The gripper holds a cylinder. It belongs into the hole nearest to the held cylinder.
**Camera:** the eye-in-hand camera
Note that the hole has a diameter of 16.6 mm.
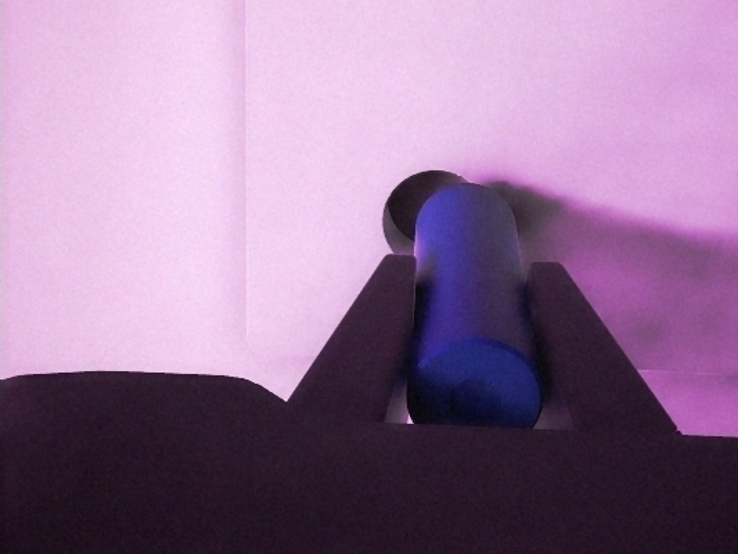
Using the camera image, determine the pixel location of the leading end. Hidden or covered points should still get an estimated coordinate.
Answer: (465, 228)
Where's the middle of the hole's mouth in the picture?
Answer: (435, 221)
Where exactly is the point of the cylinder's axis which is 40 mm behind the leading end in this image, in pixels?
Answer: (472, 359)
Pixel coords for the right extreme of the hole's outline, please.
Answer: (488, 219)
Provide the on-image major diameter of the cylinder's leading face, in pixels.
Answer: 100 px
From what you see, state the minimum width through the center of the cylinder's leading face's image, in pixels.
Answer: 91 px
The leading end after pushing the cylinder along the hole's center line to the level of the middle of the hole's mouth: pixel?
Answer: (464, 220)
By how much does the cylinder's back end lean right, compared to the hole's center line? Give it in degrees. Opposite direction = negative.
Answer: 0
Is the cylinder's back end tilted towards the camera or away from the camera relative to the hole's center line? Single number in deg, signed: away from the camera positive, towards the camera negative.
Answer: 7
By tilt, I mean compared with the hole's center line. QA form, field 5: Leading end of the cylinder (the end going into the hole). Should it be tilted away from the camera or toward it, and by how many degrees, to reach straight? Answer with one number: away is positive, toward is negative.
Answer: 7°
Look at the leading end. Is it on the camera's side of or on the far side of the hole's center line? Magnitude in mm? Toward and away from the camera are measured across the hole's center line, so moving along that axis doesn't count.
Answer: camera's side, 0.1 mm
